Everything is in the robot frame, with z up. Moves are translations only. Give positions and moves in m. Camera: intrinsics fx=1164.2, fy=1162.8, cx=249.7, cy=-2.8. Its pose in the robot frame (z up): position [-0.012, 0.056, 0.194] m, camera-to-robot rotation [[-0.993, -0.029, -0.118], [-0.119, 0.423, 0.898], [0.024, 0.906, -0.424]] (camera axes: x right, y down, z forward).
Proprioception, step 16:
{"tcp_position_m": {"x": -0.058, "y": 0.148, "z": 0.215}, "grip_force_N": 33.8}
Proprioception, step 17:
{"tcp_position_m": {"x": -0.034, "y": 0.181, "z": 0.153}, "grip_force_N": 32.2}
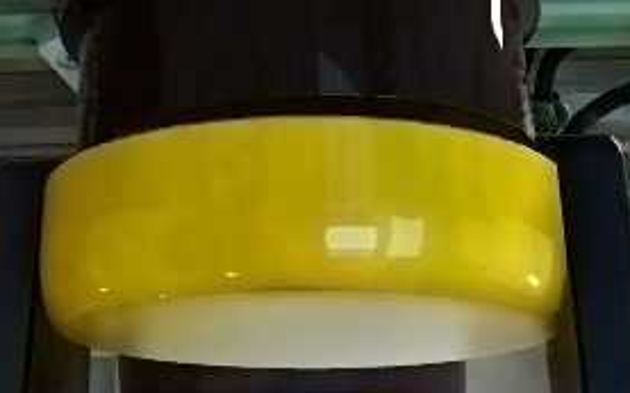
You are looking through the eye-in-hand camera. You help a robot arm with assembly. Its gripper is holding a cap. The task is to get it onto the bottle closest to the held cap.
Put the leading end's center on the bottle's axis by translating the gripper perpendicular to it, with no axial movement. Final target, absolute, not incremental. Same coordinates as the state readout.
{"x": -0.033, "y": 0.177, "z": 0.153}
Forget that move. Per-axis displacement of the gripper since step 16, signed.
{"x": 0.024, "y": 0.033, "z": -0.062}
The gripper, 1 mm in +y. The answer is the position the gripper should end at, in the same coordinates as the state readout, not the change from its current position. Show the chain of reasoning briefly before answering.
Now at {"x": -0.034, "y": 0.181, "z": 0.153}
Move by {"x": 0.000, "y": 0.001, "z": 0.000}
x: -0.034 + 0.000 = -0.034
y: 0.181 + 0.001 = 0.182
z: 0.153 + 0.000 = 0.153
Final answer: {"x": -0.034, "y": 0.182, "z": 0.153}
